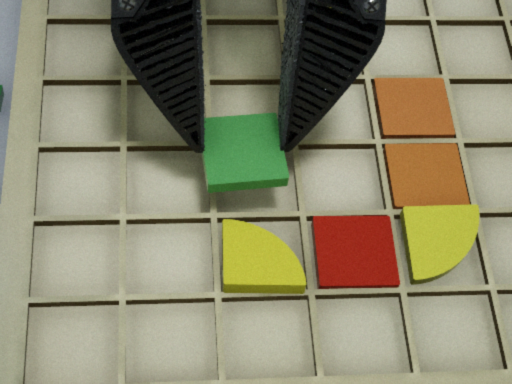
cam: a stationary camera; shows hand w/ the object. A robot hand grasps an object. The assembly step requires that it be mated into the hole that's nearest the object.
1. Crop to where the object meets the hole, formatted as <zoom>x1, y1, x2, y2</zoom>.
<zoom>120, 100, 320, 300</zoom>
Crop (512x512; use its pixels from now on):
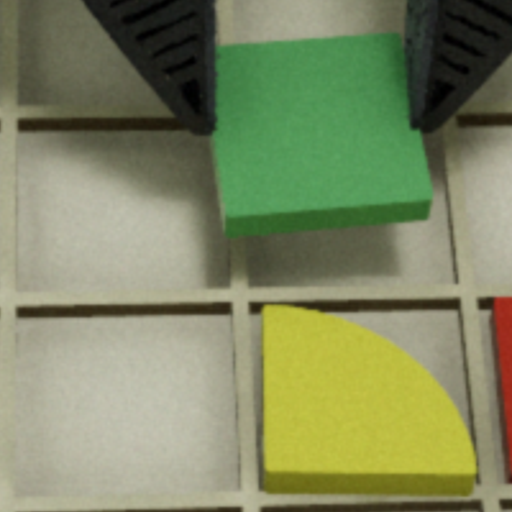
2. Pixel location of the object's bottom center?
[312, 143]
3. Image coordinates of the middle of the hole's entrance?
[346, 198]
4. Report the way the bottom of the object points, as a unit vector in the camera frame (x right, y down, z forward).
[-0.08, 0.53, 0.84]
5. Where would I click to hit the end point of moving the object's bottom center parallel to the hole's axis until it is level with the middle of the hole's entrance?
[304, 207]
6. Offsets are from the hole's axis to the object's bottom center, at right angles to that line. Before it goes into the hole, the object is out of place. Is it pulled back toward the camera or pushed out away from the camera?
Pulled back
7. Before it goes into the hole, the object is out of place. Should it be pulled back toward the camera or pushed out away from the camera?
Pushed out
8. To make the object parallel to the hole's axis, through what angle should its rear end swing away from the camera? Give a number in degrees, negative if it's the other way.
+1
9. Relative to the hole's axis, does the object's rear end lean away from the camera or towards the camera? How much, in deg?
1° towards
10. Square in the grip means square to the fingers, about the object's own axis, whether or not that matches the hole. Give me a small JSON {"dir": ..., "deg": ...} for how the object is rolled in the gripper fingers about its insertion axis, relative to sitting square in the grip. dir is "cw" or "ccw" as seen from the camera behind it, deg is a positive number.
{"dir": "ccw", "deg": 5}
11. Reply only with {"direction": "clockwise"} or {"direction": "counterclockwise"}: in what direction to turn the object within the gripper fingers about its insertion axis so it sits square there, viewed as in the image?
{"direction": "clockwise"}
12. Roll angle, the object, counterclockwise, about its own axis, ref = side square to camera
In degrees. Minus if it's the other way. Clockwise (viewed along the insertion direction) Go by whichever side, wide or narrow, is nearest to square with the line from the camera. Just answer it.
+15
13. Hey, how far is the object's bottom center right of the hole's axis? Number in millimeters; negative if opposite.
-5.5
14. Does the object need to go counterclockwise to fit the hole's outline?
No
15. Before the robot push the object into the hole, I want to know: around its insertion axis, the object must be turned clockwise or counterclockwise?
Clockwise
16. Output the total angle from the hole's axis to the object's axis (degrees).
1
